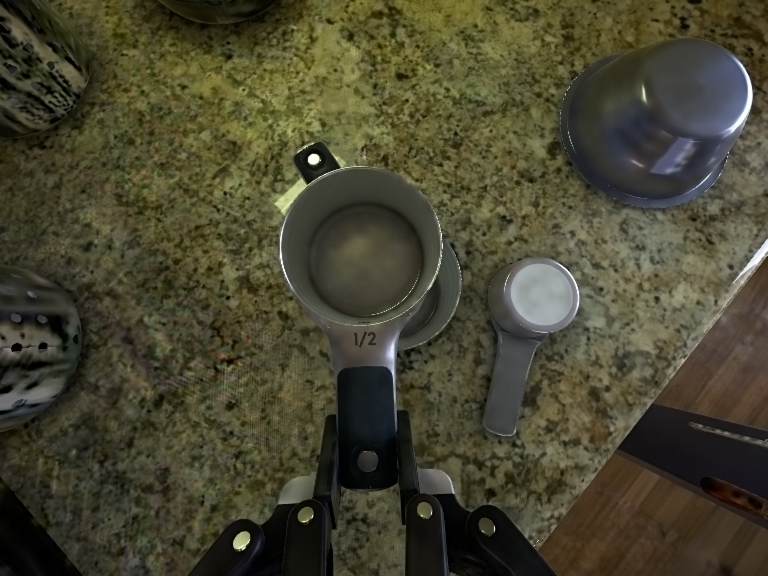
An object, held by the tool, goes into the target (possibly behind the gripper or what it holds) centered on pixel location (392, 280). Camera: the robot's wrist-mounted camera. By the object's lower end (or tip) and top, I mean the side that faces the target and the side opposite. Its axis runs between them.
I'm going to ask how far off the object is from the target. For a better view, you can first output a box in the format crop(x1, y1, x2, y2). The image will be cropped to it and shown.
crop(190, 90, 540, 440)
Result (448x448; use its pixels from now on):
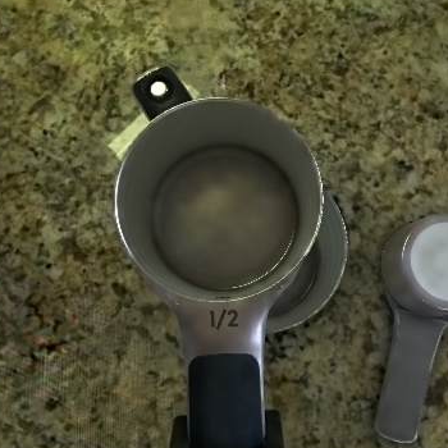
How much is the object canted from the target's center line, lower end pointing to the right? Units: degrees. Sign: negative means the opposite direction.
+1
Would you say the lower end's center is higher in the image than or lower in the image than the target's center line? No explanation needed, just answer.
higher
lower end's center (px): (224, 216)
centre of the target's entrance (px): (258, 243)
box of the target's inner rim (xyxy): [173, 161, 344, 330]
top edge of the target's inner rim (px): (258, 161)
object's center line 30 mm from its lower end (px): (218, 200)
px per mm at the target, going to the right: 2.0
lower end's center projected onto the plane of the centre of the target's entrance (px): (226, 228)
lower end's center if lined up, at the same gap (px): (260, 233)
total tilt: 3 degrees
